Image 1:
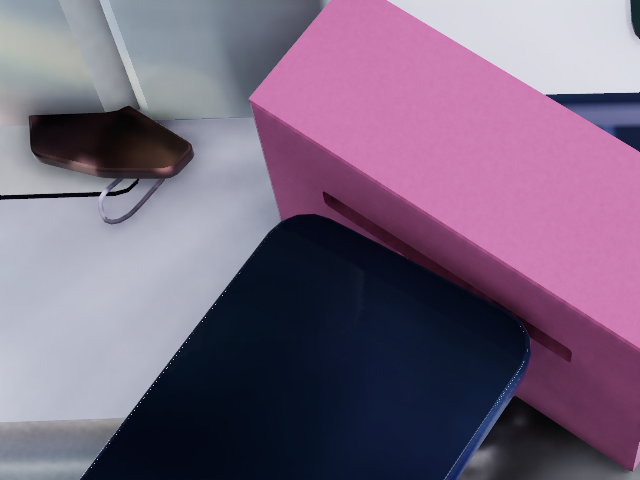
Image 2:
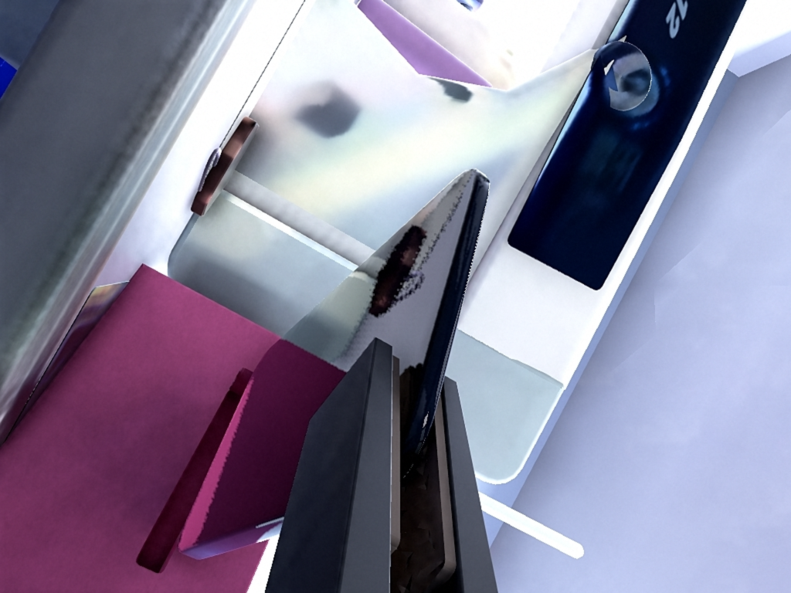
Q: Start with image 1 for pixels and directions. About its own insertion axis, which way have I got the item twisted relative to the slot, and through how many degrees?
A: Counterclockwise, through 4 degrees.
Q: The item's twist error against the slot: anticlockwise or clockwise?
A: The twist error is anticlockwise.
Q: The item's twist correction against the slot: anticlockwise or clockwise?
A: The twist correction is clockwise.
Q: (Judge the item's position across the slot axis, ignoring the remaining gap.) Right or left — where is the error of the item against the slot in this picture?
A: Left
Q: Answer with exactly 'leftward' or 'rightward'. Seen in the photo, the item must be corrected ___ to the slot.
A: rightward
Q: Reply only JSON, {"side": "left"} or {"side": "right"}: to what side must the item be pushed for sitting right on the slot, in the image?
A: {"side": "right"}
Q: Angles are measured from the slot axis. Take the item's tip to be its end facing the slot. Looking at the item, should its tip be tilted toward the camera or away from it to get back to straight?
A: toward
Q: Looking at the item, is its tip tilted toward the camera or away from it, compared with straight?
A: away
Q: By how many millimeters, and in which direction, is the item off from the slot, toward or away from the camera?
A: 4.2 mm toward the camera
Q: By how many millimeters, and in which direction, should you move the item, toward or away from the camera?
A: 4.2 mm away from the camera
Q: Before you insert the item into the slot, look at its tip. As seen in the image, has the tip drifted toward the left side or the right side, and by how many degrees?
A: The left side, 2 degrees
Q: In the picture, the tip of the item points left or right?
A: left
